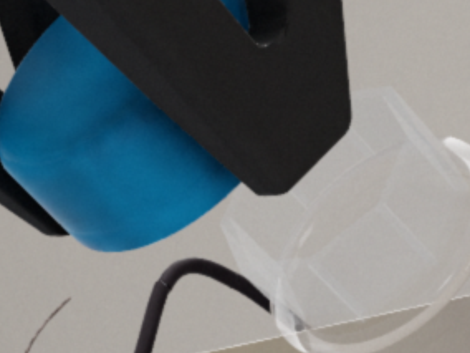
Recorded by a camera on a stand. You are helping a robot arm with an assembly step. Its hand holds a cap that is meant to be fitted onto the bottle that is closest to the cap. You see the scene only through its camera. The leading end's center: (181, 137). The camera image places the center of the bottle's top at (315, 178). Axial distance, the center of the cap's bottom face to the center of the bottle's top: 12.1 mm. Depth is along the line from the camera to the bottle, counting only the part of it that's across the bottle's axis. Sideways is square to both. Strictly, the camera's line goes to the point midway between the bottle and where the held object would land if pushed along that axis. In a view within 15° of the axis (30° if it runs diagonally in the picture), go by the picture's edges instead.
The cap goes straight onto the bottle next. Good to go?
No. Shift the cap 8 mm right and 7 mm toward the camera. Then guide it straight on.
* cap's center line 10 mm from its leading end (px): (125, 79)
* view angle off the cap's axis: 60.9 degrees
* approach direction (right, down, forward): [0.59, 0.57, 0.57]
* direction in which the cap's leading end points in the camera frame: [0.58, 0.59, 0.55]
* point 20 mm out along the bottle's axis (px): (207, 65)
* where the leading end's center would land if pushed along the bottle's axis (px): (246, 202)
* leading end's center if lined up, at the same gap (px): (251, 111)
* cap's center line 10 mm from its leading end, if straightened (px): (124, 81)
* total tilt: 1.5 degrees
